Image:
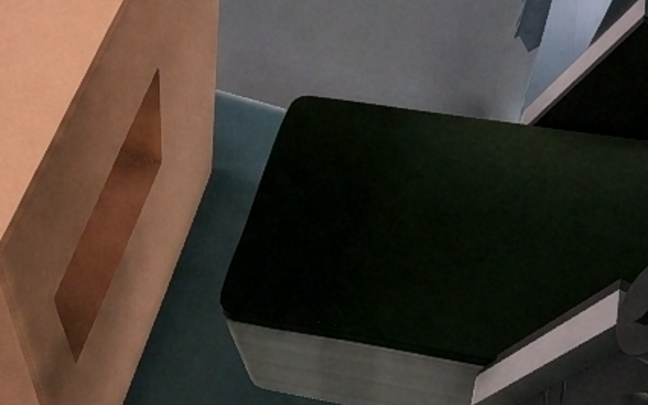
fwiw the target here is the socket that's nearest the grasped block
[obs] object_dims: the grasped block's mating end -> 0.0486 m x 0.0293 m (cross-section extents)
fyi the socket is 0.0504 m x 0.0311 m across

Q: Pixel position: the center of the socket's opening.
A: (115, 219)
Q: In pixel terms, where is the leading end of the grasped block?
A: (264, 239)
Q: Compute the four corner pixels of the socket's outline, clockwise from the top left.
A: (159, 63), (162, 162), (72, 374), (53, 295)
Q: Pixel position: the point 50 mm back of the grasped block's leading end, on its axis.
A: (543, 286)
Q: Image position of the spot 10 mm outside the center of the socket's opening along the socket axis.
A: (167, 233)
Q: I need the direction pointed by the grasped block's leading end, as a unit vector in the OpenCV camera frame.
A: [-0.96, -0.15, 0.22]
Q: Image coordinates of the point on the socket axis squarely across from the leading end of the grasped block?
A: (258, 259)
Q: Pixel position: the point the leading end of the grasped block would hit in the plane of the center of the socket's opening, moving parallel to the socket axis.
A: (121, 200)
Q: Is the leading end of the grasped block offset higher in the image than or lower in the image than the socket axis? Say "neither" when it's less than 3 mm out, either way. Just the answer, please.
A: Higher
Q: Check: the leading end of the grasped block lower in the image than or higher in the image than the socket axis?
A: Higher
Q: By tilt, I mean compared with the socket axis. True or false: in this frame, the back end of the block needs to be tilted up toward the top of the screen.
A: False
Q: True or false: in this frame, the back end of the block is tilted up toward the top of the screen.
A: True
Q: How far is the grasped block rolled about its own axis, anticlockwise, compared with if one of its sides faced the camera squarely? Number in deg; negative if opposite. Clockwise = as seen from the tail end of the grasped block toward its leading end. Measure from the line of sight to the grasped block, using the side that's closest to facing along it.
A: -35
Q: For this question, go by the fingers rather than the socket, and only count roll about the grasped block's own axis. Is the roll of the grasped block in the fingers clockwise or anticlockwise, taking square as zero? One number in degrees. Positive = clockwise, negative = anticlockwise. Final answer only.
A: +2
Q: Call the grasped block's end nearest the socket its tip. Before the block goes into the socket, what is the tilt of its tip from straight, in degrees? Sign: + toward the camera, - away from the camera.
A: -10°
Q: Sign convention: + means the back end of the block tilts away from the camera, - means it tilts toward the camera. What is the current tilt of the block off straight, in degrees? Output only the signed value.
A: -10
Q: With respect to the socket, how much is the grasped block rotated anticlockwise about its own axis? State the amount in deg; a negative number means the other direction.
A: -3
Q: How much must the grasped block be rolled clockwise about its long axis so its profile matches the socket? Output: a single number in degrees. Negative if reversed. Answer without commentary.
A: -3
